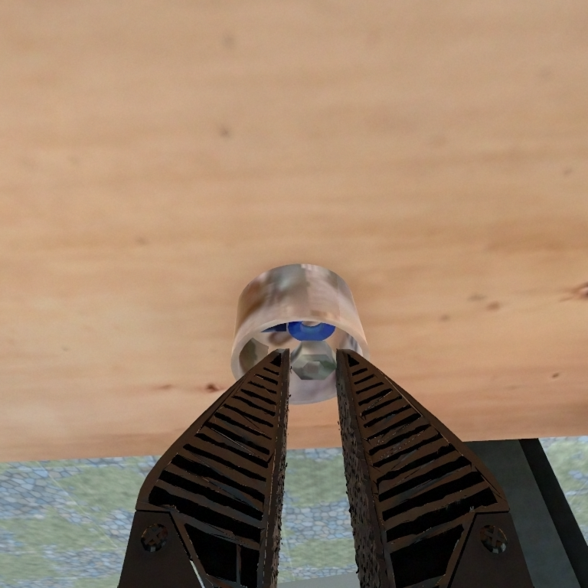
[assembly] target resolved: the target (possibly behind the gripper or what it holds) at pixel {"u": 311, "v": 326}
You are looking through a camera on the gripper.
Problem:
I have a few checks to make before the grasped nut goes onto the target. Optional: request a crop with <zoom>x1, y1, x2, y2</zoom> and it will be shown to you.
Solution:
<zoom>230, 230, 410, 410</zoom>
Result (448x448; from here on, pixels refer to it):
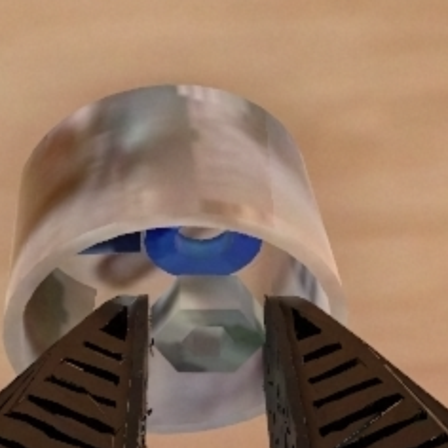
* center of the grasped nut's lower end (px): (206, 307)
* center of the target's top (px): (203, 241)
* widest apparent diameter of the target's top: 118 px
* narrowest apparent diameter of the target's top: 81 px
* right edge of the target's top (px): (263, 237)
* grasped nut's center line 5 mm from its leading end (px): (207, 341)
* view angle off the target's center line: 46 degrees
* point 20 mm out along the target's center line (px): (210, 361)
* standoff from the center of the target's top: 19 mm
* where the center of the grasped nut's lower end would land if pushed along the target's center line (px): (199, 193)
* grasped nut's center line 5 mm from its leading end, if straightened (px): (208, 342)
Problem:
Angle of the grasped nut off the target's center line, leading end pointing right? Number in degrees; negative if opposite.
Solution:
1
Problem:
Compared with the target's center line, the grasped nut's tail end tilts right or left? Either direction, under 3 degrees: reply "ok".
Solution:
ok
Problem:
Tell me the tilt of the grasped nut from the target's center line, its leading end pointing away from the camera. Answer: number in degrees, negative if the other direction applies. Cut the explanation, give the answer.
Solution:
1
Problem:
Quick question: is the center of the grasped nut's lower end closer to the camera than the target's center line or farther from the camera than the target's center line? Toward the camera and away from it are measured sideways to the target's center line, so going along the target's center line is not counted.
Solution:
closer
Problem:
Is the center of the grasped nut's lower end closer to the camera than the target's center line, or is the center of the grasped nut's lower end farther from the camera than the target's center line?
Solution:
closer
